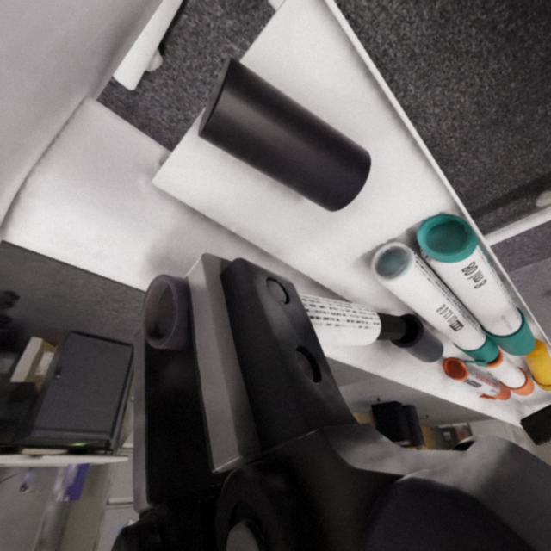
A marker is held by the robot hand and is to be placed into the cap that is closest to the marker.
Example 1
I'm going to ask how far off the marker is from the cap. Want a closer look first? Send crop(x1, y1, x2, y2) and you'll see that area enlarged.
crop(350, 270, 450, 370)
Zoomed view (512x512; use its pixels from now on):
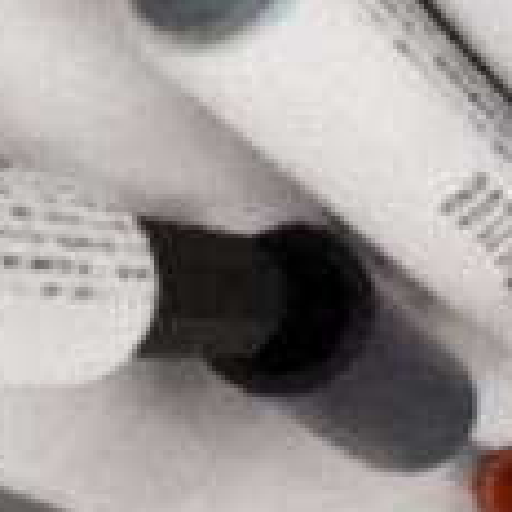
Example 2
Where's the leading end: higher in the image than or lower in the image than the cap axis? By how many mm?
0.6 mm lower
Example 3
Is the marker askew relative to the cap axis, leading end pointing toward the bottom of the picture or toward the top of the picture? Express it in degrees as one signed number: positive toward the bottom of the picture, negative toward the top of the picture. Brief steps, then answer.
Leading end at [222, 294]
30 mm back along its center line: [101, 283]
If it were straight, that would be at [96, 197]
The difference has a component of 78.6 px toward the bottom of the picture
At about 9.97 px/mm, that's 78.6 / 9.97 = 7.9 mm
Its tail end leans asin(7.9 / 30) = 15° that way, so its leading end points toward the top of the picture
So: -15
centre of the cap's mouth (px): [279, 307]
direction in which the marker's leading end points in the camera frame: [0.67, 0.16, 0.72]
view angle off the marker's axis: 20°
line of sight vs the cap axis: 26°
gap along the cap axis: 9.1 mm
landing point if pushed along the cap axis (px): [255, 319]
